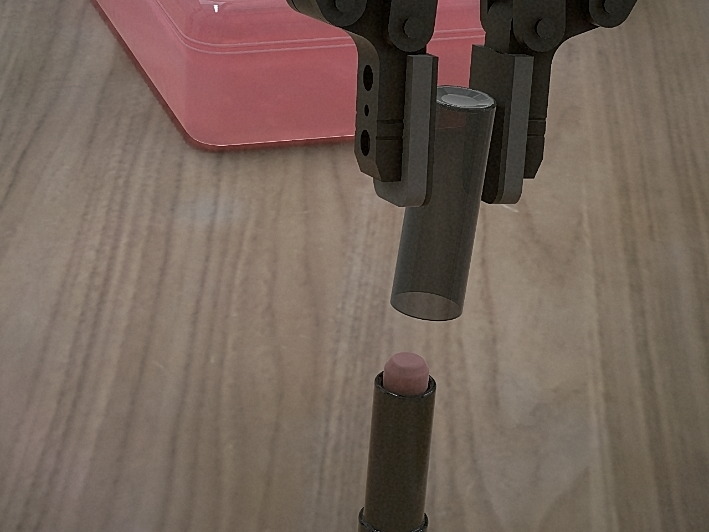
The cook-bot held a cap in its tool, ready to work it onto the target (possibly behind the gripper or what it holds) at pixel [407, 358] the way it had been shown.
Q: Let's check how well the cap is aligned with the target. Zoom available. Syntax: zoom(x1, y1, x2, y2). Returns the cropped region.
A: zoom(270, 170, 540, 440)
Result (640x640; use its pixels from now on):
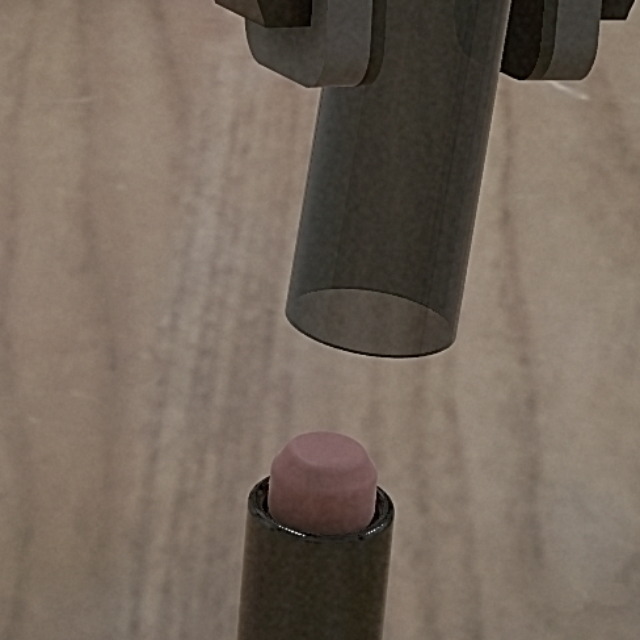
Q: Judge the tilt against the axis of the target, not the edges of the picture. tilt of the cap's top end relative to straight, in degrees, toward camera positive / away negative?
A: -5.1°
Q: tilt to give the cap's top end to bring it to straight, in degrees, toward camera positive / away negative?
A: +5.1°
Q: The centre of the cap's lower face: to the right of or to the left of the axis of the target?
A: right
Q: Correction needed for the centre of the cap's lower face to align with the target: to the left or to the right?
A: left
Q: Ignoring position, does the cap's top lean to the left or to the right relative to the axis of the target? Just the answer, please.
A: right
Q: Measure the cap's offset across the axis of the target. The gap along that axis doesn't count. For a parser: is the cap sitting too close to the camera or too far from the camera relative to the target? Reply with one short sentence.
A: It is too far from the camera.
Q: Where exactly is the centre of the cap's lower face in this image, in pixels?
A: (370, 323)
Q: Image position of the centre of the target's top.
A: (326, 447)
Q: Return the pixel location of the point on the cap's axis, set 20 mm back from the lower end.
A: (398, 150)
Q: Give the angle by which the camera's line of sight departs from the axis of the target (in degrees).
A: 61.4°
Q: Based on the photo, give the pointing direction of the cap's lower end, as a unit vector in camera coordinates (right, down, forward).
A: [-0.14, 0.92, 0.37]
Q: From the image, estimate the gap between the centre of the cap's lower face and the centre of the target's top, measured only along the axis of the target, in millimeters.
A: 13.1 mm
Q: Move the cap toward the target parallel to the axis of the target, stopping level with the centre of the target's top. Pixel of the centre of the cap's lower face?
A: (360, 430)
